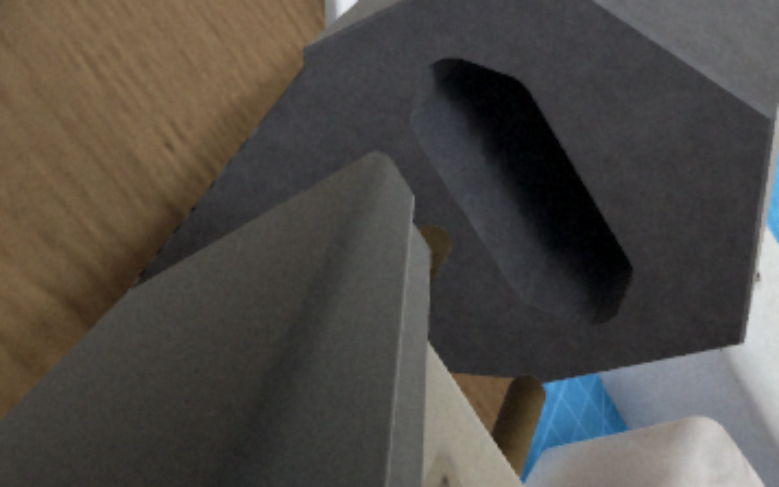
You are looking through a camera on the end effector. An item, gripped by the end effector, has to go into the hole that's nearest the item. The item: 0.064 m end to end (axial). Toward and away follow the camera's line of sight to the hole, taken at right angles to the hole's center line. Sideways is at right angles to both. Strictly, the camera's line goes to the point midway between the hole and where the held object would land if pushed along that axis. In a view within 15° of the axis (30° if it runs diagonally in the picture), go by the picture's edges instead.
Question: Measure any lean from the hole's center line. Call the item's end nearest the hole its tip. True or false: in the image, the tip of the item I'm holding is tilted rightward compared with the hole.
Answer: False
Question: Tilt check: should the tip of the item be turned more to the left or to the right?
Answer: right
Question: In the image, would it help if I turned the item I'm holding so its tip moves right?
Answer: Yes
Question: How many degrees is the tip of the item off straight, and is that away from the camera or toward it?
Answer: 8°, away from the camera
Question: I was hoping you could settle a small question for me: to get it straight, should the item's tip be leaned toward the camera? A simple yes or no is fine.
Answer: Yes
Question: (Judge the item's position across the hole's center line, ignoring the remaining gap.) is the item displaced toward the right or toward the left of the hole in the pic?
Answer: toward the right
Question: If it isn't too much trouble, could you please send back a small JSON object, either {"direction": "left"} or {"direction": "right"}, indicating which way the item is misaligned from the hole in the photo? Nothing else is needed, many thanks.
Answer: {"direction": "right"}
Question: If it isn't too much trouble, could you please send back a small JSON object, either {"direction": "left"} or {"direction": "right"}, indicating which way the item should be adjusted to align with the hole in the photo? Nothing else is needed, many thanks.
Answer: {"direction": "left"}
